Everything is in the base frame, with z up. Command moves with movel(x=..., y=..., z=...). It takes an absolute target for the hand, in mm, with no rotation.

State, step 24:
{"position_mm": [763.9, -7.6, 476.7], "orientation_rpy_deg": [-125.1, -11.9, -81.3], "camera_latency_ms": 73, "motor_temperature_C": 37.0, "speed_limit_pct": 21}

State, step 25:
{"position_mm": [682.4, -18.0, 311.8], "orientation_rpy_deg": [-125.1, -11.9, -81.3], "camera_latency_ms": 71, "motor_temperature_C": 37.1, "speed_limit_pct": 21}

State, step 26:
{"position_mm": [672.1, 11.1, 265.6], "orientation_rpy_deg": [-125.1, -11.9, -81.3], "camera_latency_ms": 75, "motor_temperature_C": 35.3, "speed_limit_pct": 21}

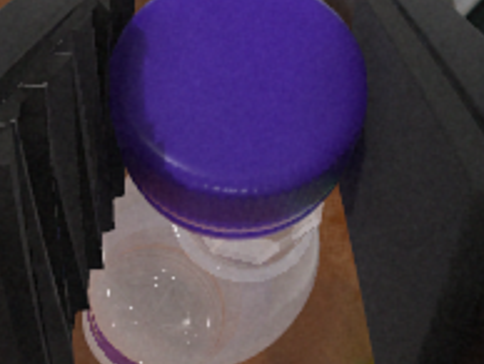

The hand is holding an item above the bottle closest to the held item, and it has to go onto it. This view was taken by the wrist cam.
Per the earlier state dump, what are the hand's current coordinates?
[672.1, 11.1, 265.6]
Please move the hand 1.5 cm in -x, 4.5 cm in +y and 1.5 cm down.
movel(x=657.1, y=56.1, z=250.6)
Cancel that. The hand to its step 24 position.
movel(x=763.9, y=-7.6, z=476.7)
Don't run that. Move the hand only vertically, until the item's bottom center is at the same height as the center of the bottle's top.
movel(x=672.1, y=11.1, z=238.2)
